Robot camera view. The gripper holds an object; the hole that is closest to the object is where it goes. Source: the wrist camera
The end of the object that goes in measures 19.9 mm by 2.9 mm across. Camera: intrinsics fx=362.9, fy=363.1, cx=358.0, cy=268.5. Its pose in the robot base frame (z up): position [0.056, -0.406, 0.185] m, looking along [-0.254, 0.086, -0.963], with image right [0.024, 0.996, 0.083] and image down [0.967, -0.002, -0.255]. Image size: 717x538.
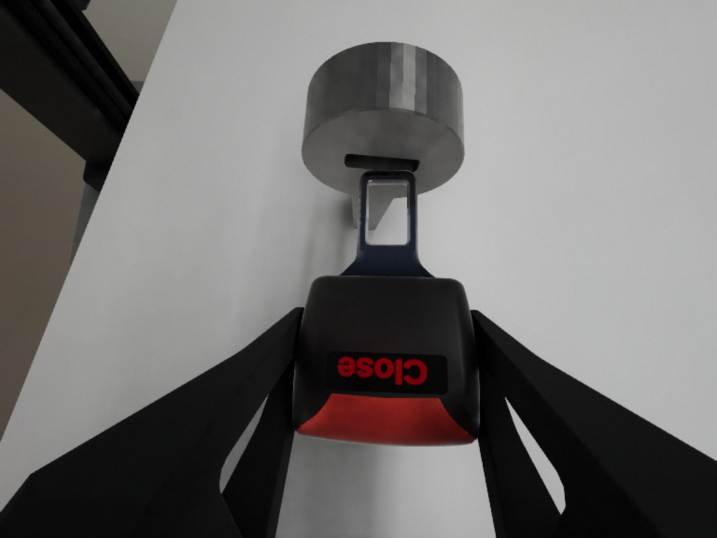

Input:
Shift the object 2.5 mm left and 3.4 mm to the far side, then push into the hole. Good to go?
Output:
Not yet. That move goes the wrong way. Swing the object's tail end 2.8° to the far side, pivoting on its leading end. Roll it 8.2° clockwise, as seen from its tail end. Move the object 2.5 mm left and 3.4 mm to the near side. Then guide it straight in.
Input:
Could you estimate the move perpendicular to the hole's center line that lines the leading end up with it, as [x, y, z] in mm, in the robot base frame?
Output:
[-0.2, -2.9, 3.1]
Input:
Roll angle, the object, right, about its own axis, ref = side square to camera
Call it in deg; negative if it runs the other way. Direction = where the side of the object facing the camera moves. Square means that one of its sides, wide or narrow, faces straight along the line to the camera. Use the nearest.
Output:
0.3
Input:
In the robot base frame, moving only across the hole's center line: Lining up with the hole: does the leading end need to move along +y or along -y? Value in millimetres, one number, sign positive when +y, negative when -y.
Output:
-2.9
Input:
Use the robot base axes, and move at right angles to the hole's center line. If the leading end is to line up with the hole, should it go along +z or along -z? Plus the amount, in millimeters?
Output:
+z, 3.1 mm
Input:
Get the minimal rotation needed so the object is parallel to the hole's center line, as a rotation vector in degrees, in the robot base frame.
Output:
[0, 3, 0]
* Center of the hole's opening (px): (381, 163)
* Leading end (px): (388, 171)
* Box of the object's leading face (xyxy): [363, 169, 414, 173]
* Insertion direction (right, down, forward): [0.05, -0.96, 0.26]
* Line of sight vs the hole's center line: 58.7°
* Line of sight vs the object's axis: 57.0°
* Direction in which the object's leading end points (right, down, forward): [0.04, -0.95, 0.31]
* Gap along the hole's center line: 0.9 mm
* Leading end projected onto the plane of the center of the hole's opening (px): (388, 169)
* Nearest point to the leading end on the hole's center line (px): (381, 165)
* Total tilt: 2.8°
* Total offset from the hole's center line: 4.3 mm
